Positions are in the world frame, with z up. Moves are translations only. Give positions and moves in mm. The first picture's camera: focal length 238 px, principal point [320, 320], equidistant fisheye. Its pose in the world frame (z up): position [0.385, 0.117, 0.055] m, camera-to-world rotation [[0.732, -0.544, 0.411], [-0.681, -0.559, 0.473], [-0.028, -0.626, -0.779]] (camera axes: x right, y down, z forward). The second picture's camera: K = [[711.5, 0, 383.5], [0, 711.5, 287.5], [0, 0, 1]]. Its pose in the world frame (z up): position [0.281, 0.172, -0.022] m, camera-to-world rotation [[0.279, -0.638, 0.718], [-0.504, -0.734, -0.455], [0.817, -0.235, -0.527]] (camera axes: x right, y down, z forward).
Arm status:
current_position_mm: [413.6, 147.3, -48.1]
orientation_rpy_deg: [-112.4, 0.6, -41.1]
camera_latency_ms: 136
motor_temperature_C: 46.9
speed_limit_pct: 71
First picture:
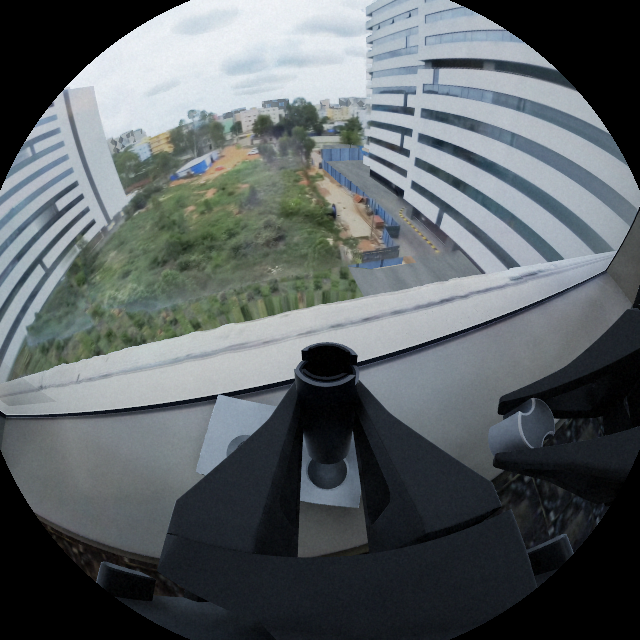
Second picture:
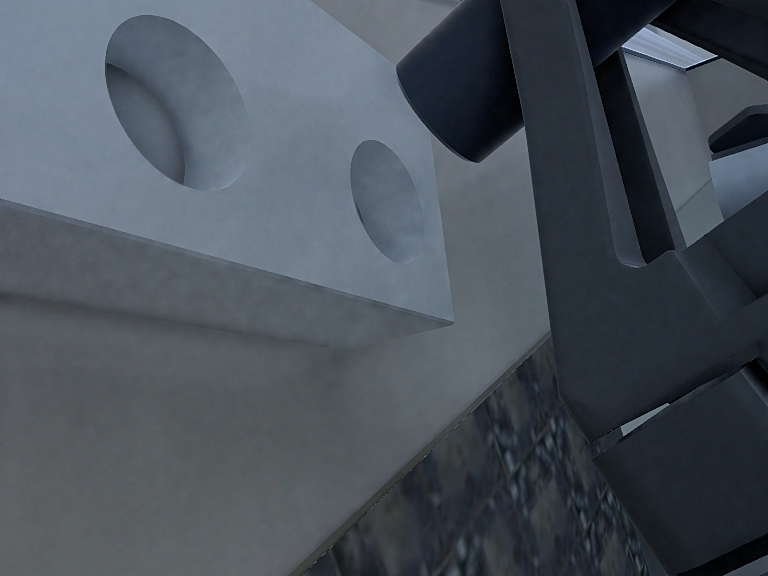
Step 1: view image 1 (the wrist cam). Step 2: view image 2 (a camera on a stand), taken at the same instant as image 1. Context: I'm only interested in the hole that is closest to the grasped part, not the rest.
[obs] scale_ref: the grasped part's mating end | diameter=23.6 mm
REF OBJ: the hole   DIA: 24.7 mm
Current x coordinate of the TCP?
413.6 mm
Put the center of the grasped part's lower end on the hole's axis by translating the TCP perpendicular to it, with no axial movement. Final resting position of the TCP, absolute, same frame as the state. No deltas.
[404.6, 138.3, -48.1]
